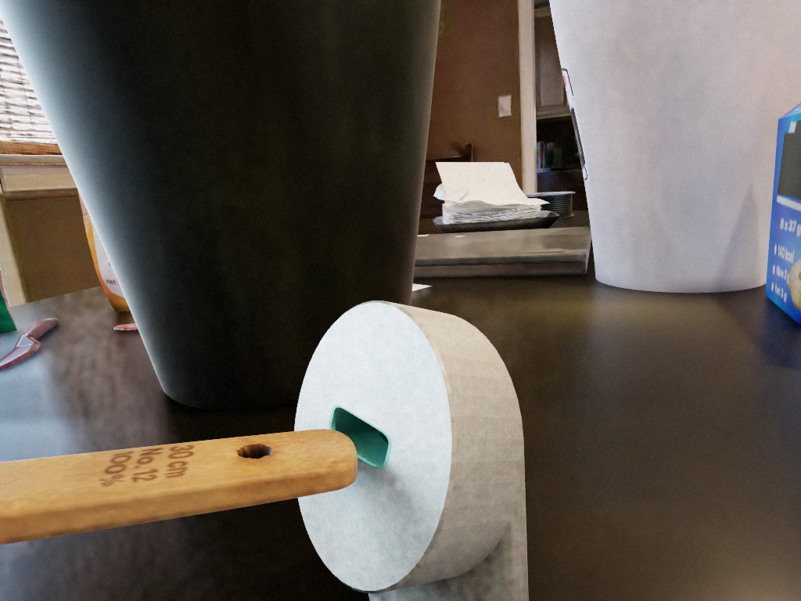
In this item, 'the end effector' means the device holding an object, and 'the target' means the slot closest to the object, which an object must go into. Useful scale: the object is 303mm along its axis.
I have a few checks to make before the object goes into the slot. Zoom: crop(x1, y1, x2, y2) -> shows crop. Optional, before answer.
crop(90, 181, 510, 601)
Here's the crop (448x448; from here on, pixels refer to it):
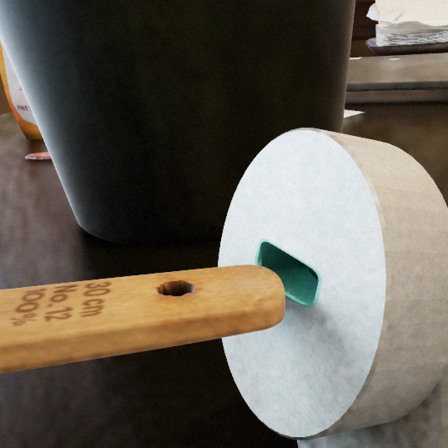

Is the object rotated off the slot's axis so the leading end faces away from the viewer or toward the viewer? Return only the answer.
toward

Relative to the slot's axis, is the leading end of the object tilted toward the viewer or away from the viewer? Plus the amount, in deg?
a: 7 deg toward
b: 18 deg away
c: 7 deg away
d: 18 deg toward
d

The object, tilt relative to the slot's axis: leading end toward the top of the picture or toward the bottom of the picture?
up

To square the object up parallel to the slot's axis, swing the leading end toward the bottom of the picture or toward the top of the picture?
down

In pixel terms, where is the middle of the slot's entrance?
[284, 272]

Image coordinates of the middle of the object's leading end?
[279, 292]

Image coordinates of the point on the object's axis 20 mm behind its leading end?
[176, 304]

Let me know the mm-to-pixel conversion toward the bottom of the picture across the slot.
5.0

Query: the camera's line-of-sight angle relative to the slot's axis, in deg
56 deg

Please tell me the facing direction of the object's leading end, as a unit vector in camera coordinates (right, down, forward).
[0.93, -0.01, 0.36]

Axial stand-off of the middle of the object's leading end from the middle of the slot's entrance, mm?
1.9 mm

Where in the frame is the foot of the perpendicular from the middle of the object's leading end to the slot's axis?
[277, 272]

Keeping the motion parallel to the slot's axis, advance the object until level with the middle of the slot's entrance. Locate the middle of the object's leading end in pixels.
[286, 292]
